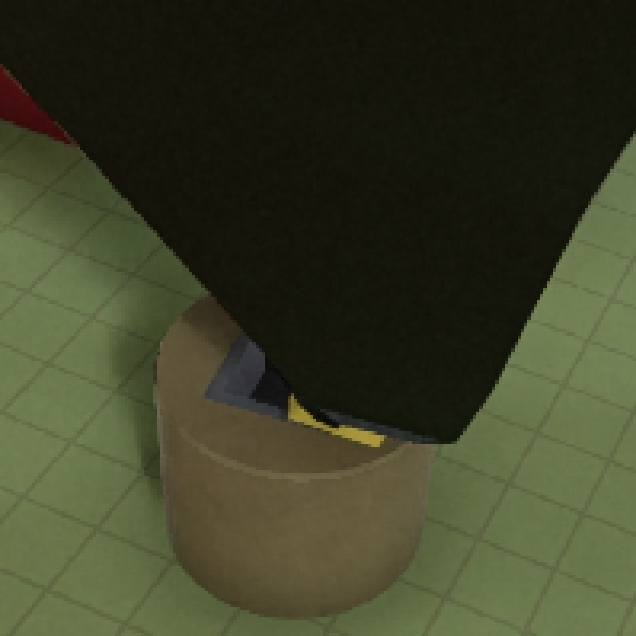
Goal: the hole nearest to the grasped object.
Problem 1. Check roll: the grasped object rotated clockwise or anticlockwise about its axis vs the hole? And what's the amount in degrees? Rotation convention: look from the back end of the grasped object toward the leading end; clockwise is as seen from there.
clockwise, 3 degrees
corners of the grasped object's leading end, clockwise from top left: (325, 358), (411, 386), (378, 448), (289, 418)
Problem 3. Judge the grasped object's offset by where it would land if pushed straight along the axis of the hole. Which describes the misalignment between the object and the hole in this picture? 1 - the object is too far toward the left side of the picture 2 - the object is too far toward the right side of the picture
2
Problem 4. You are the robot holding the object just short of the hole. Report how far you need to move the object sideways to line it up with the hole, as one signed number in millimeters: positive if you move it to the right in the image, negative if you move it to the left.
-4.4 mm
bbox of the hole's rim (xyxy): [222, 314, 375, 424]
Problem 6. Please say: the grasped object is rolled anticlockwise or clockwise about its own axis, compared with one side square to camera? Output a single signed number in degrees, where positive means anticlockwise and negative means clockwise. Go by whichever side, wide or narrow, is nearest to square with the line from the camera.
-18
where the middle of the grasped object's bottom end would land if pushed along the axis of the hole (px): (349, 420)
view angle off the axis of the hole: 45 degrees
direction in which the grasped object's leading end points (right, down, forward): [-0.13, 0.65, 0.75]
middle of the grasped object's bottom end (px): (351, 402)
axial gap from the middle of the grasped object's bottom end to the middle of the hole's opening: 2.2 mm
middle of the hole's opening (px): (300, 367)
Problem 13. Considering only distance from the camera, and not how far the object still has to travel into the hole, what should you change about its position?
Move it farther from the camera
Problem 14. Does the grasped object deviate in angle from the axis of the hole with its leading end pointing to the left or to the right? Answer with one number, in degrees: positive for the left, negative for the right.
0
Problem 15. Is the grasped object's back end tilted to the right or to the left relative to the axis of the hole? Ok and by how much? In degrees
0 degrees
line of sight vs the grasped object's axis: 45 degrees
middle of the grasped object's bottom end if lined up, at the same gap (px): (301, 349)
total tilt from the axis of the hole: 1 degree
